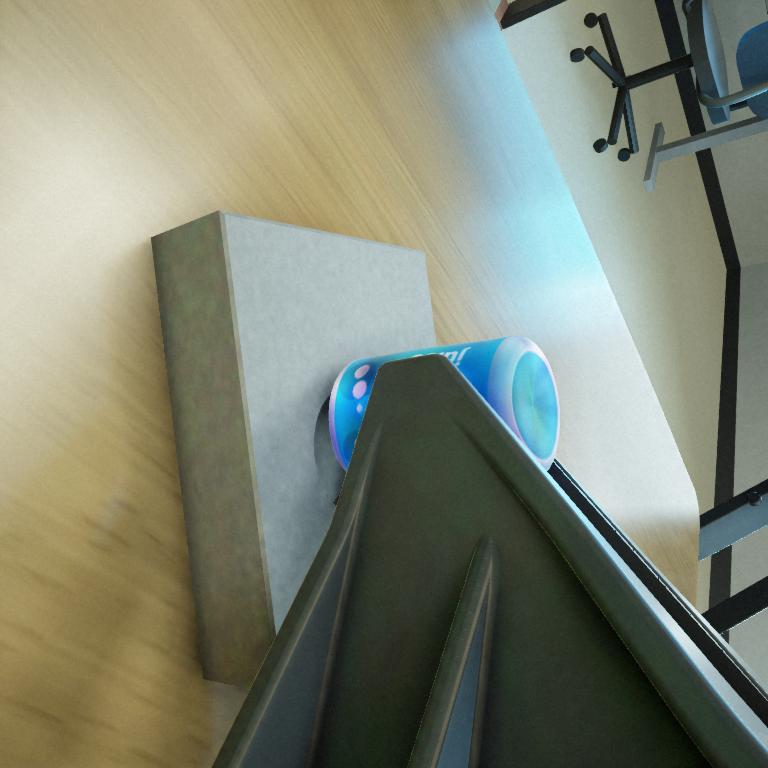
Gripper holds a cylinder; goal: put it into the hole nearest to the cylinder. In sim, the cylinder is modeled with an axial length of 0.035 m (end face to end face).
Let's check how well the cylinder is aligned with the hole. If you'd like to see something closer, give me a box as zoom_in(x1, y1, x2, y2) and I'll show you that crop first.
zoom_in(250, 320, 610, 680)
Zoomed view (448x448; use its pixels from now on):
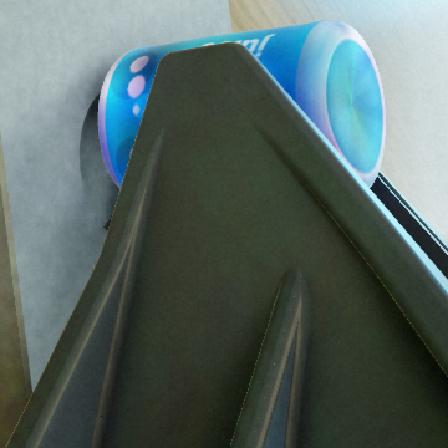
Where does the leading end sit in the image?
(135, 125)
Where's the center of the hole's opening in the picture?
(130, 160)
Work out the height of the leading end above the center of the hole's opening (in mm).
3 mm
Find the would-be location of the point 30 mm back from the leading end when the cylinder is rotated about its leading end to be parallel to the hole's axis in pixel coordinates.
(322, 105)
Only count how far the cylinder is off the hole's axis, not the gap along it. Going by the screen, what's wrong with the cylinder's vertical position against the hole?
It's high
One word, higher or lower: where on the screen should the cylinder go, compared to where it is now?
lower
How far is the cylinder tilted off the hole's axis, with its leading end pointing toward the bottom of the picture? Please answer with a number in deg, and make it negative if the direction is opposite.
-1.2
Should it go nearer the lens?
No
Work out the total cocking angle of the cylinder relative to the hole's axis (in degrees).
1.2°
